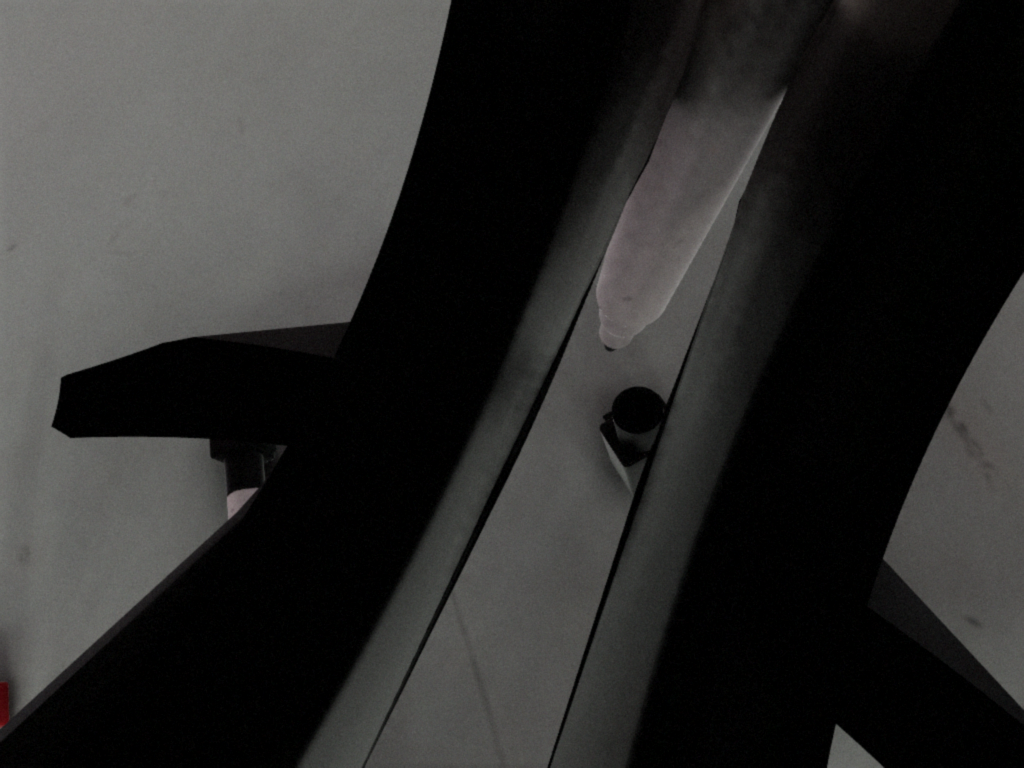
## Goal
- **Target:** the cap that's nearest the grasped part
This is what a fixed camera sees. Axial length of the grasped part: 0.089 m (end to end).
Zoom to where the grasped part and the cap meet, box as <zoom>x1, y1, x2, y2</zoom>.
<zoom>510, 250, 750, 490</zoom>
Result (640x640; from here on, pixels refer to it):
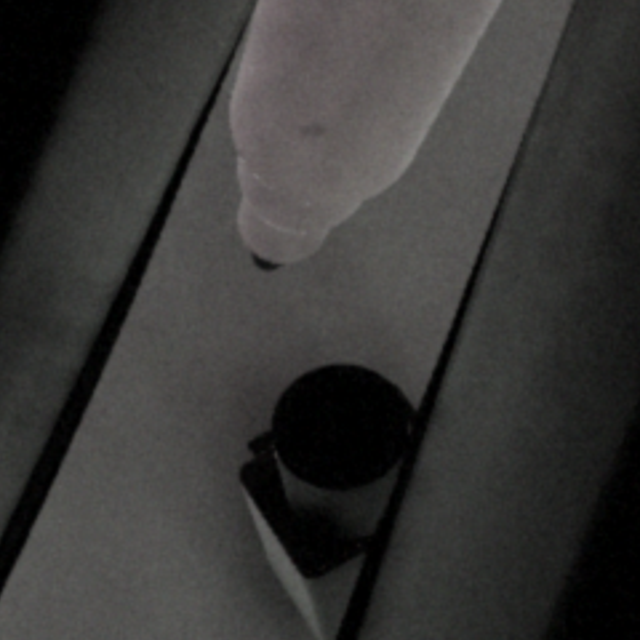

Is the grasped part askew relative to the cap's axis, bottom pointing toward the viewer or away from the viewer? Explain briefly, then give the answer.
Bottom at [267, 258]
20 mm back along its center line: [331, 102]
If it were straight, that would be at [219, 64]
The difference has a component of 55.1 px toward the viewer
At about 17.51 px/mm, that's 55.1 / 17.51 = 3.1 mm
Its rear end leans asin(3.1 / 20) = 9° that way, so its bottom points away from the viewer
So: away

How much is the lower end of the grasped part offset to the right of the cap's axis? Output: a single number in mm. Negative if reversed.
-2.1

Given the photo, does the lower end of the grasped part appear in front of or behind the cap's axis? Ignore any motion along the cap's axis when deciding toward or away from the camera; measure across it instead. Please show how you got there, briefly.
Bottom at [267, 258], cap at [339, 425]
Gap along the axis ≈ 18.0 mm
Pushed straight in, it lands at [297, 380]
Its miss has a component of 52.3 px away from the viewer
Scale that way ≈ 13.55 px/mm
Offset = 52.3 / 13.55 = 3.9 mm
So: behind
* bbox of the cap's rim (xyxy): [284, 375, 395, 476]
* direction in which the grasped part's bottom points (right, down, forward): [0.00, 0.31, 0.95]
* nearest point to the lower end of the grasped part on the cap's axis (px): [315, 307]
